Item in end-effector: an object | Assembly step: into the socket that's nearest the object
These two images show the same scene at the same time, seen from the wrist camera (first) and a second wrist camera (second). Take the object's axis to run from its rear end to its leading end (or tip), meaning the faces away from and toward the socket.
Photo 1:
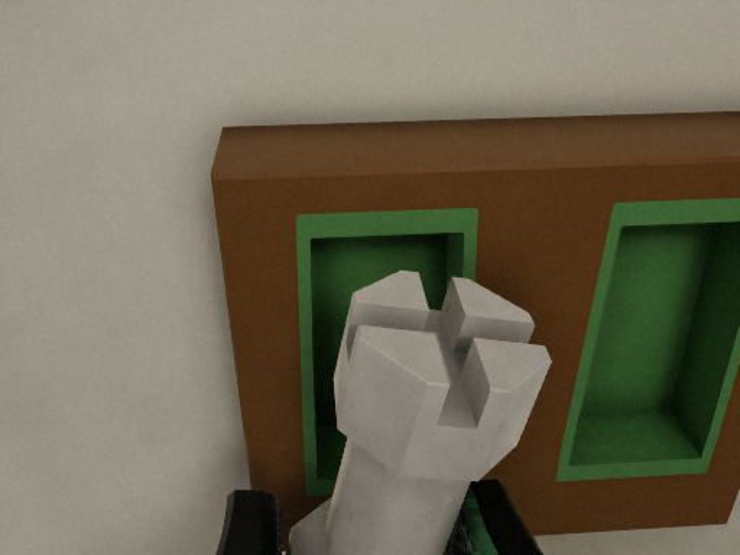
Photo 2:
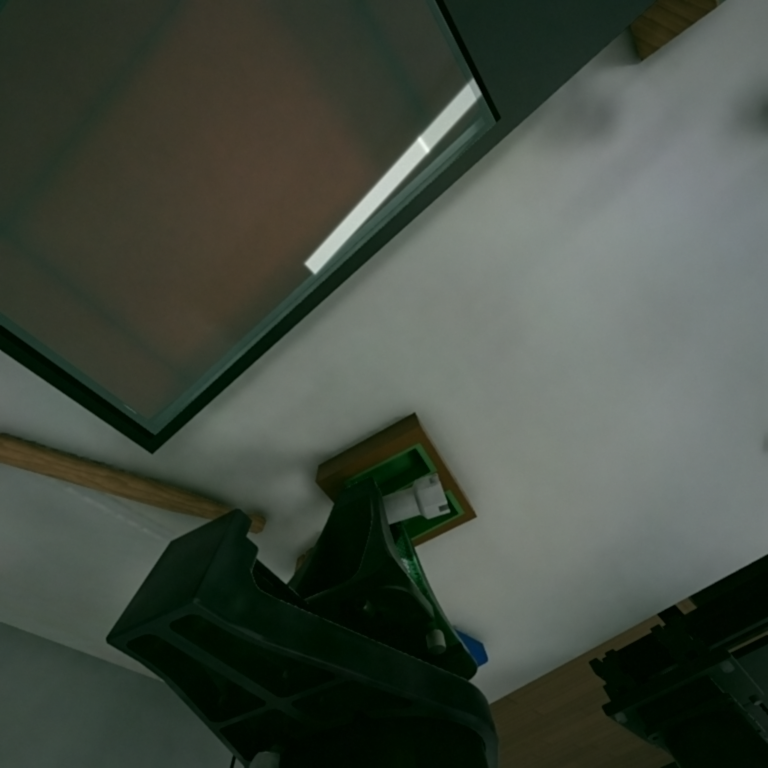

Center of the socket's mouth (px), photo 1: [386, 368]
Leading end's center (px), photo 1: [391, 413]
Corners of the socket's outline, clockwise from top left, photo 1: [301, 238], [472, 231], [454, 472], [316, 480]
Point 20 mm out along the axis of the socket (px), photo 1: [400, 466]
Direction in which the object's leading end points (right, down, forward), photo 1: [-0.09, -0.53, 0.84]
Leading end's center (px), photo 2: [400, 489]
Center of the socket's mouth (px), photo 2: [391, 476]
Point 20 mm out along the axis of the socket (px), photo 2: [394, 500]
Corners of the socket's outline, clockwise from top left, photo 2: [349, 481], [414, 446], [431, 472], [369, 505]
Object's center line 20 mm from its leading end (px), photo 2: [405, 518]
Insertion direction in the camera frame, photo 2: [-0.08, -0.37, 0.92]
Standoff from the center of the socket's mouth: 15.1 mm
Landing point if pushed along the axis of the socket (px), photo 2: [397, 472]
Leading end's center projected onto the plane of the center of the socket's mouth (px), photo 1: [382, 344]

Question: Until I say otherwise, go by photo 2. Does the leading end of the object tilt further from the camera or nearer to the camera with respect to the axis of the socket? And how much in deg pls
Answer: Nearer, 1°

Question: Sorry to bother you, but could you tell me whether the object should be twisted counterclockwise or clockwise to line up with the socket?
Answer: Counterclockwise

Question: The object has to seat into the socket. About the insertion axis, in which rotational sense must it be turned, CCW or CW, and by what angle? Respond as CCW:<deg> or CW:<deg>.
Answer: CCW:12

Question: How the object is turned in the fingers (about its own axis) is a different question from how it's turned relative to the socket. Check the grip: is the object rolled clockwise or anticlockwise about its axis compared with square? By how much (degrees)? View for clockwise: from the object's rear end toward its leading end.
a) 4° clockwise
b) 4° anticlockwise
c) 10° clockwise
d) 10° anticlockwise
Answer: c

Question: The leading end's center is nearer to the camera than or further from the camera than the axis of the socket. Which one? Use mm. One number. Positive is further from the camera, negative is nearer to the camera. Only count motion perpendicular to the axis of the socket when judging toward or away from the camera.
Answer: -2.4

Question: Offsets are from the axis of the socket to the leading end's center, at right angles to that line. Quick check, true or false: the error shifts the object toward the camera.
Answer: True

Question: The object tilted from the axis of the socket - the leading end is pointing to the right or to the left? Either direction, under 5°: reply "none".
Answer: none
